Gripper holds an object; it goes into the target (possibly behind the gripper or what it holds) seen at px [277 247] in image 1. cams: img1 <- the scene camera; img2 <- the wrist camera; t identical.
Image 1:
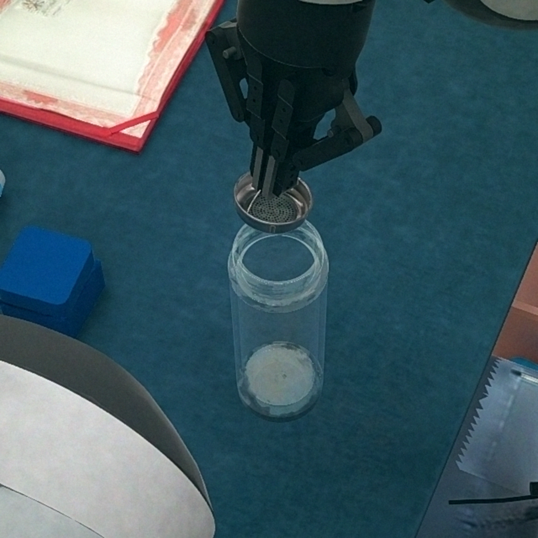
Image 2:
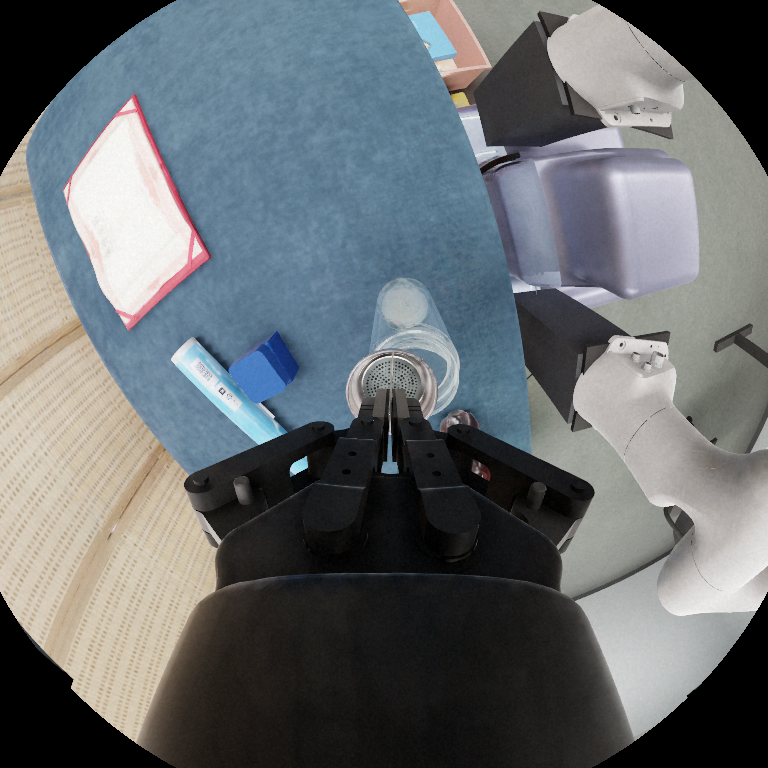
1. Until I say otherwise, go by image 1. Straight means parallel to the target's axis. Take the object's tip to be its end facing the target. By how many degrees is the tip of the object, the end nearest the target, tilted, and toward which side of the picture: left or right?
8° to the left
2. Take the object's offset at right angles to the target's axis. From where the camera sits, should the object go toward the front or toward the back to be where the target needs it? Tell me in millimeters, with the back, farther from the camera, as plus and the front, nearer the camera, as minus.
-17.9 mm
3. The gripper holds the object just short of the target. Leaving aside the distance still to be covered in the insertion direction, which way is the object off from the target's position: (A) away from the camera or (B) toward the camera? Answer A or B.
A
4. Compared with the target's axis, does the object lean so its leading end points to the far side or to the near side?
near side
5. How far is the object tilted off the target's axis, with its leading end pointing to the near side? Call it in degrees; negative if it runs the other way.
+8
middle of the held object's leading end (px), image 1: [270, 211]
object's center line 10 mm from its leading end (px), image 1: [272, 200]
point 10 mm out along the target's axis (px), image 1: [277, 238]
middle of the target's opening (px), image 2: [415, 384]
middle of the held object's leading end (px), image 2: [391, 385]
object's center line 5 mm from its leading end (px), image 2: [391, 388]
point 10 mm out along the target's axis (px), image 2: [416, 393]
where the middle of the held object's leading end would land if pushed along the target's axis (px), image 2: [391, 372]
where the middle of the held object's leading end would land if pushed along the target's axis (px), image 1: [270, 225]
